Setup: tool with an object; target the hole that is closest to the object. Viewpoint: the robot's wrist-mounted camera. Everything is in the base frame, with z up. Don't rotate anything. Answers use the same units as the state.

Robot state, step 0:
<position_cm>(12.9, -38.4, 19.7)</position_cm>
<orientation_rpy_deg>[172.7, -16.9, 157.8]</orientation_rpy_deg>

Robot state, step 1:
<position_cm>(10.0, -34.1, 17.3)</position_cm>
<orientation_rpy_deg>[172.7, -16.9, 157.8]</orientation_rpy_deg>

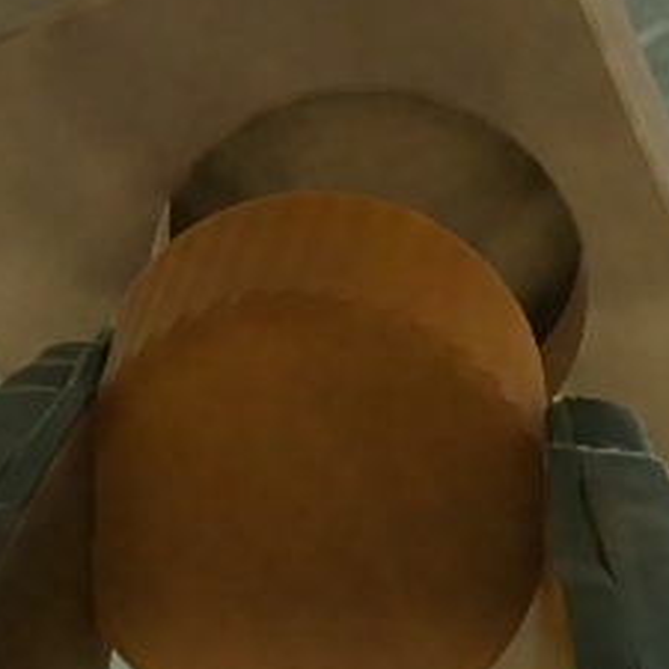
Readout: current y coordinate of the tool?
-34.1
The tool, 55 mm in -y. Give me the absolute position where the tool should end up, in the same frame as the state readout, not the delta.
(10.0, -39.6, 17.3)
